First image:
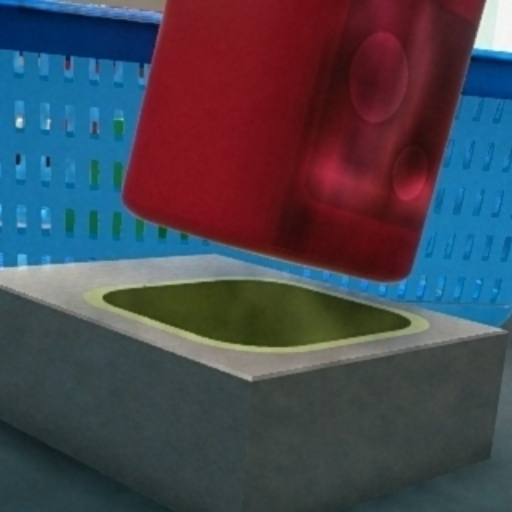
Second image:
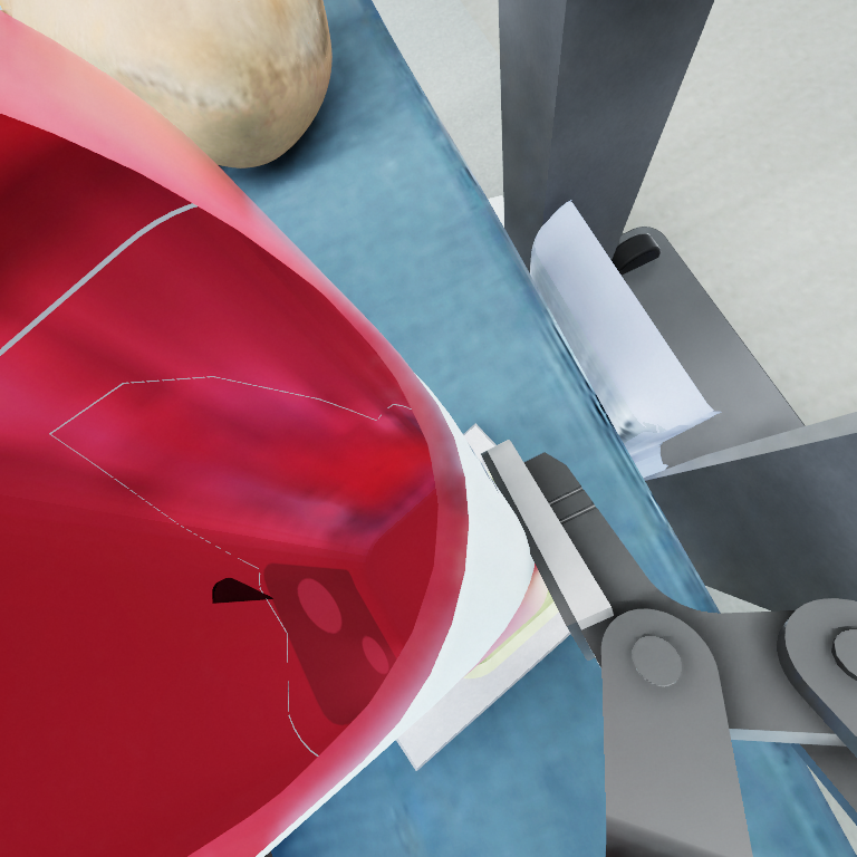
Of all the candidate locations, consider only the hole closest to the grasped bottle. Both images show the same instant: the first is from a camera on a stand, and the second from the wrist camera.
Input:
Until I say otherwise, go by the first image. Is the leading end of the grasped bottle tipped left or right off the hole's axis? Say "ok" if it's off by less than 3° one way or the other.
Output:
Left

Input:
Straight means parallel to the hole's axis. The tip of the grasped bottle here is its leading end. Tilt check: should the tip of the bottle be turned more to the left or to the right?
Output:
right

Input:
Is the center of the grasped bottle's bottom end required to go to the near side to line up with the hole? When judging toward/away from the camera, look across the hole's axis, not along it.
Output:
Yes

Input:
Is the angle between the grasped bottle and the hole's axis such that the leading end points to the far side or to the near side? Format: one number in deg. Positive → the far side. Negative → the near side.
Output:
-7

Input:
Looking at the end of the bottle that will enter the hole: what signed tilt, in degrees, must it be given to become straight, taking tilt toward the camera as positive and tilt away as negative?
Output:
-7°

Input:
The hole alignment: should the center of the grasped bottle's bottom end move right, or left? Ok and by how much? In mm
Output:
0.3 mm left

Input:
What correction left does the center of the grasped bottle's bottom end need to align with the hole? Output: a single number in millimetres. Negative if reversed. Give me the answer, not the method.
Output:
0.3
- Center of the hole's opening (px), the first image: x=258, y=308
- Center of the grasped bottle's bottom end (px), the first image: x=263, y=251
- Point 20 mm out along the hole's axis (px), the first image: x=264, y=227
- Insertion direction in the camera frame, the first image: [-0.09, 0.96, 0.28]
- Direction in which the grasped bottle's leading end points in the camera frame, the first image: [-0.25, 0.96, 0.14]
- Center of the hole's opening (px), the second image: x=467, y=567
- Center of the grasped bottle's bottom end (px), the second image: x=451, y=570
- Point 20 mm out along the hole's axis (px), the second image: x=461, y=574
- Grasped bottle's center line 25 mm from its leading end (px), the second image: x=431, y=566
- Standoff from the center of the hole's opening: 13.3 mm
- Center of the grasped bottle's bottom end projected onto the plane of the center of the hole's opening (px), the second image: x=455, y=565
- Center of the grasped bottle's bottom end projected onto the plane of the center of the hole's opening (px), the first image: x=259, y=304
